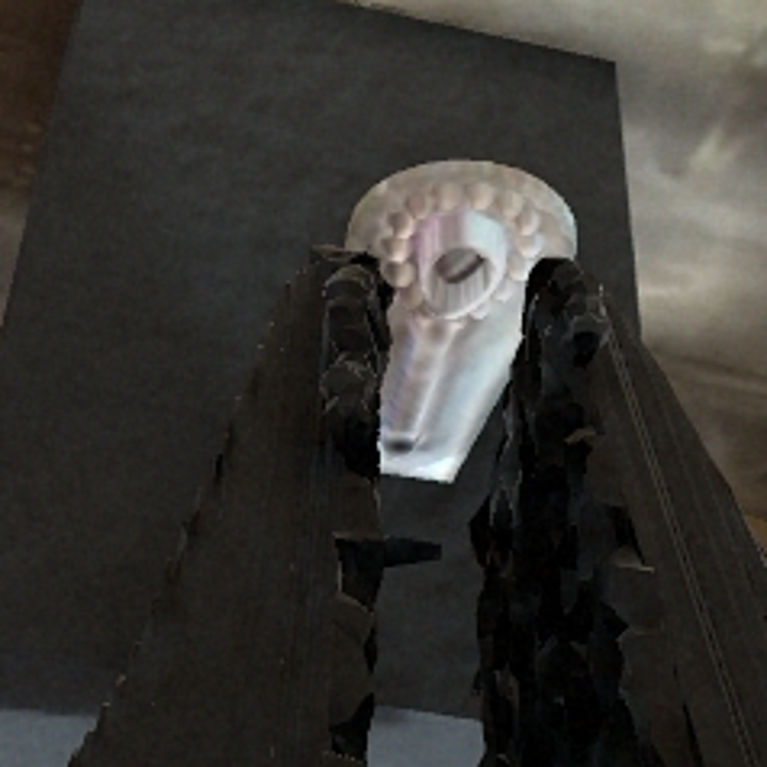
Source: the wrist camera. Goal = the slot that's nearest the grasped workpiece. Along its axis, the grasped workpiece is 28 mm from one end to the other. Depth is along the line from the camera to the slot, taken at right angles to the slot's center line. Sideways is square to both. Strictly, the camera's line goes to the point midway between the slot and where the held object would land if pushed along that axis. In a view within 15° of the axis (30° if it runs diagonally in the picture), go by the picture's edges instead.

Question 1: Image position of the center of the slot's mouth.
(355, 549)
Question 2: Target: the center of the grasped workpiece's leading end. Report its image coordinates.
(384, 468)
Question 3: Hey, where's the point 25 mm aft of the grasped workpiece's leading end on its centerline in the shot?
(474, 209)
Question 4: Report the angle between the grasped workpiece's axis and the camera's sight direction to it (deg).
33.4 degrees
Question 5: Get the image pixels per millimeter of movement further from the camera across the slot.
12.8
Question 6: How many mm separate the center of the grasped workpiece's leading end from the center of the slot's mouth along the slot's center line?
13 mm
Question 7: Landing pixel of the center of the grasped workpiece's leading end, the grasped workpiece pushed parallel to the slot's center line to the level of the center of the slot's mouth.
(333, 570)
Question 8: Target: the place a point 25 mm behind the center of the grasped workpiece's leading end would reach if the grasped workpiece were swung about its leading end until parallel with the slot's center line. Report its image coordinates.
(511, 218)
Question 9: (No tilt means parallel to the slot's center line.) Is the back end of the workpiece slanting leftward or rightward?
It slants leftward.
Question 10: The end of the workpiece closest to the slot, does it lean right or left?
It leans right.
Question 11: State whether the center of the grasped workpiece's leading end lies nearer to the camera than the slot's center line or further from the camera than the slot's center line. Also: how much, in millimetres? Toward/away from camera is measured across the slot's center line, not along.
nearer, 2 mm
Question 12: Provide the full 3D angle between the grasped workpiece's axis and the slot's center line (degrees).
4.5 degrees
